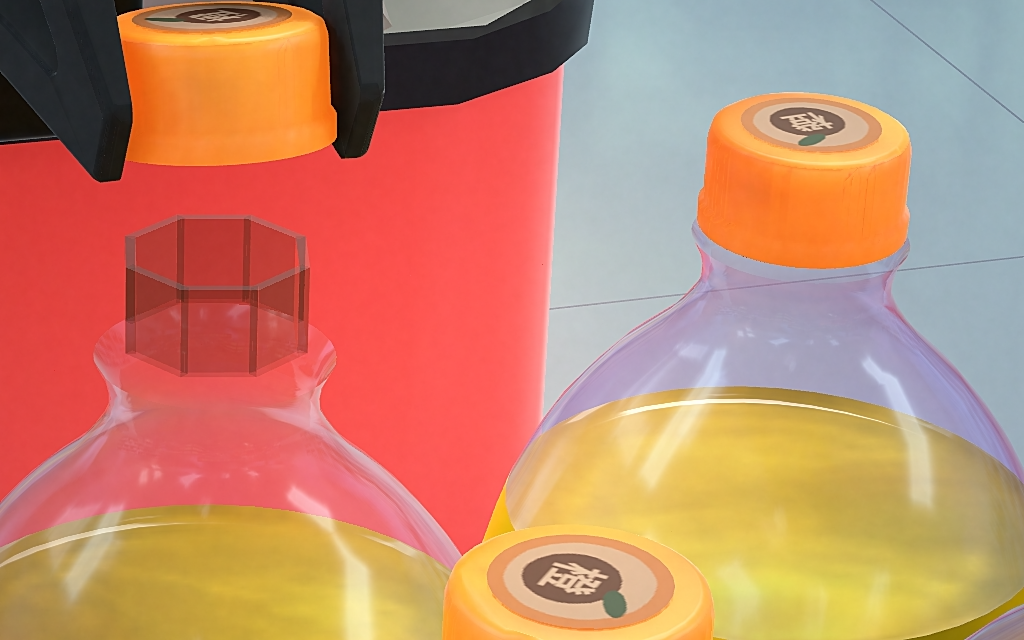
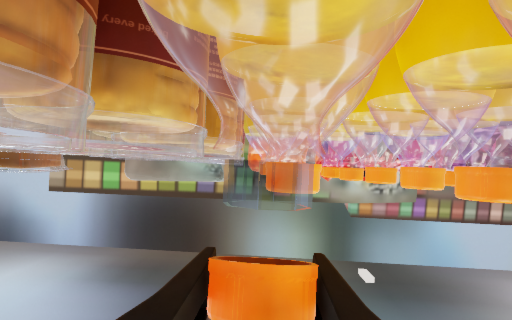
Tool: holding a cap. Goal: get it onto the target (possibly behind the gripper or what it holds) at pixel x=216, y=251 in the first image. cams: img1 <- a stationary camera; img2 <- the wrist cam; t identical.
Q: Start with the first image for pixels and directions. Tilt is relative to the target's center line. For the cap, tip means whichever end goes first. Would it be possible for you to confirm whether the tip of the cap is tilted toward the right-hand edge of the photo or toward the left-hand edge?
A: It is tilted toward the right-hand edge.
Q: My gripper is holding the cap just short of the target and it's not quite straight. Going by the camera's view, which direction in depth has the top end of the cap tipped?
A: Away from the camera
